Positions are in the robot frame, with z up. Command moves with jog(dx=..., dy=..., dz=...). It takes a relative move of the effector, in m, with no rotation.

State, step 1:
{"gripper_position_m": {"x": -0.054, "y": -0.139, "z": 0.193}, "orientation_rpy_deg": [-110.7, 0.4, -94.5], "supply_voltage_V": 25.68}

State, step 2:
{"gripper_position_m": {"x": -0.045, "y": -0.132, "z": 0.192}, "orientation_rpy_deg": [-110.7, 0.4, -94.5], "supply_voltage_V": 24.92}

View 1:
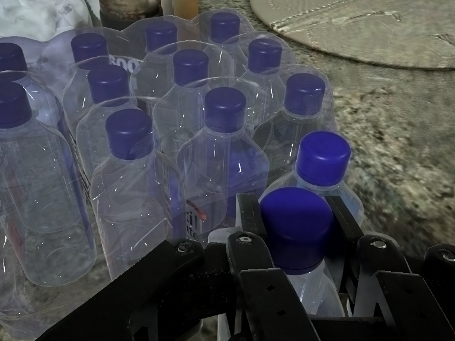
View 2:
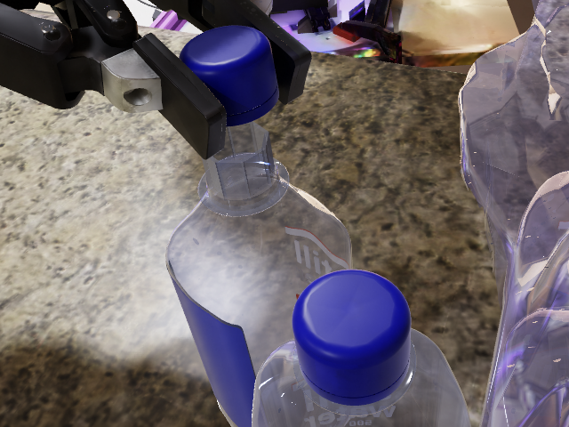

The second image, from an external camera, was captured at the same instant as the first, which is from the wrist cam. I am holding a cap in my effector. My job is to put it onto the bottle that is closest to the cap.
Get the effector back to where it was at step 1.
jog(dx=-0.009, dy=-0.007, dz=0.001)

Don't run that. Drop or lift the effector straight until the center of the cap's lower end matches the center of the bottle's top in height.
jog(dx=0.000, dy=0.000, dz=-0.011)

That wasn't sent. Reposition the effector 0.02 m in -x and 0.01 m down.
jog(dx=-0.020, dy=0.000, dz=-0.010)
